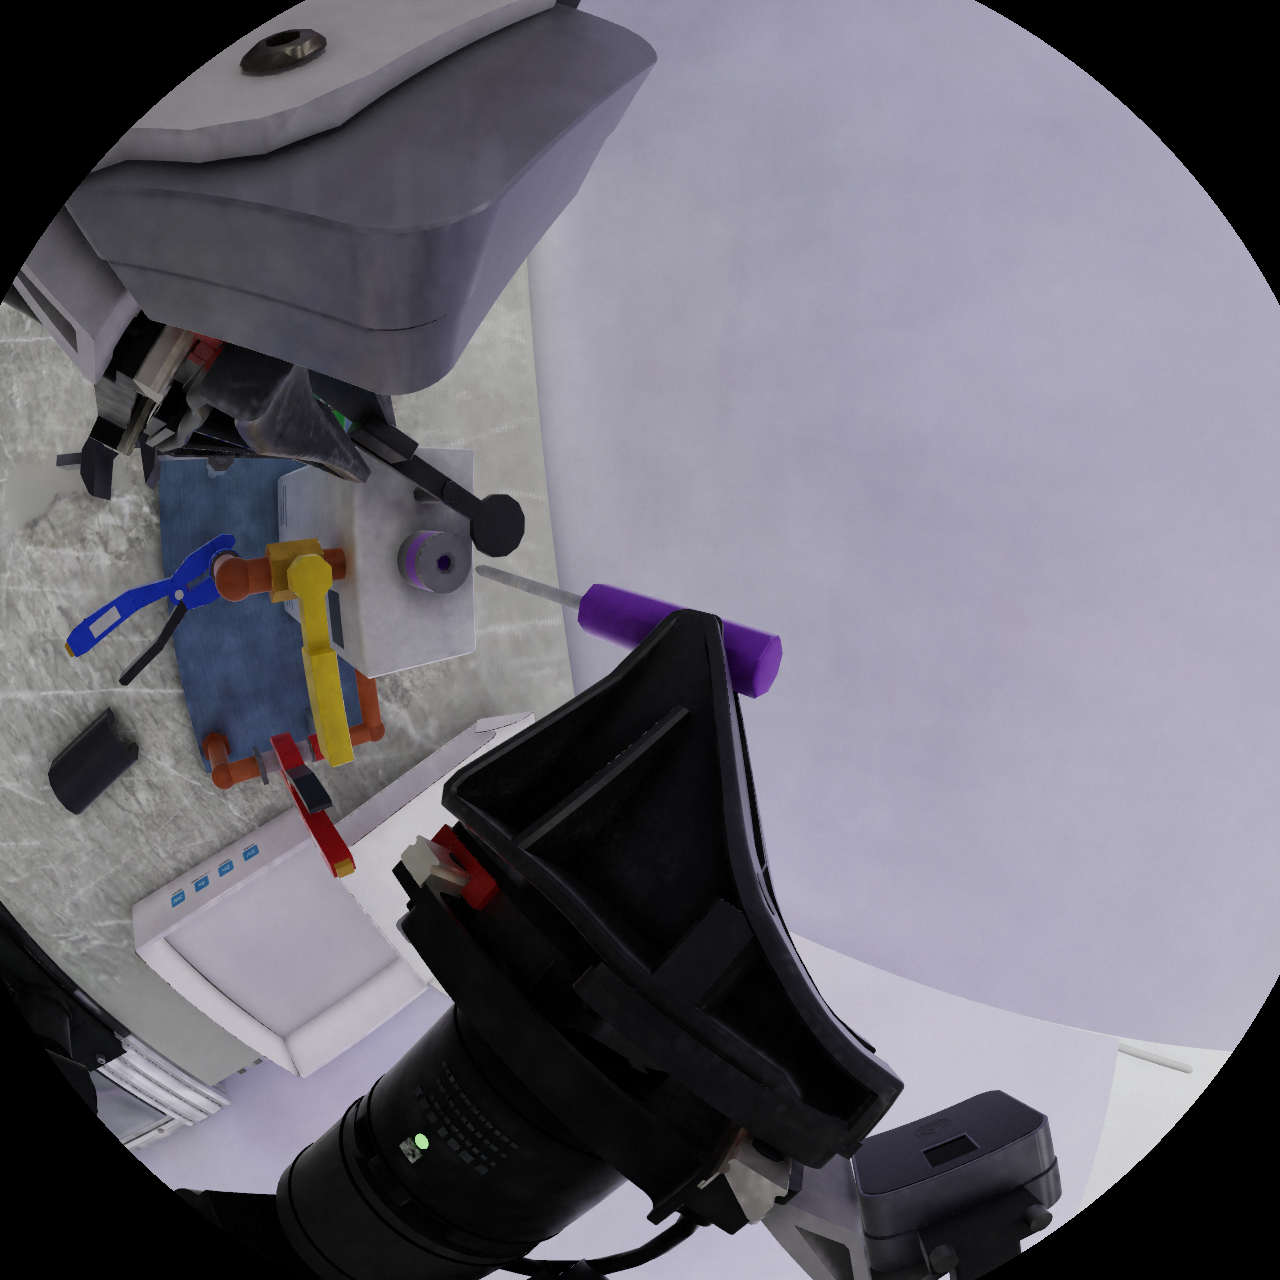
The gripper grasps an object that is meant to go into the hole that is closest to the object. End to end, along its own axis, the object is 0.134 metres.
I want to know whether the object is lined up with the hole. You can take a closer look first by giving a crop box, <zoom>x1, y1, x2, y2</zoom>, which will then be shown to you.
<zoom>420, 510, 530, 620</zoom>
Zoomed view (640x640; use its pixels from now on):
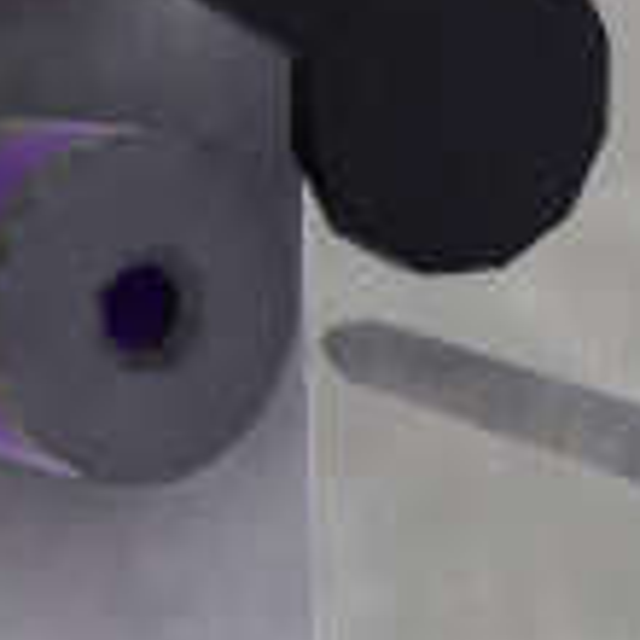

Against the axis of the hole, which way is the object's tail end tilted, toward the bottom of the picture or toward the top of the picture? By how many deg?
4° down

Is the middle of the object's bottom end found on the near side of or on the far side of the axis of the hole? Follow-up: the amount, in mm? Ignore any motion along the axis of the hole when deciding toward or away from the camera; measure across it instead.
5.8 mm to the far side
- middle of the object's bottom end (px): (335, 342)
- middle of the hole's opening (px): (150, 309)
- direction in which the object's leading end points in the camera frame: [-0.78, -0.28, 0.56]

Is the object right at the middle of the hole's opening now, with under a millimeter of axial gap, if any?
no
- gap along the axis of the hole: 18.3 mm
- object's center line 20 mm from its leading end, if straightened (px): (491, 371)
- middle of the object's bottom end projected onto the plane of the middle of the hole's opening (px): (211, 319)
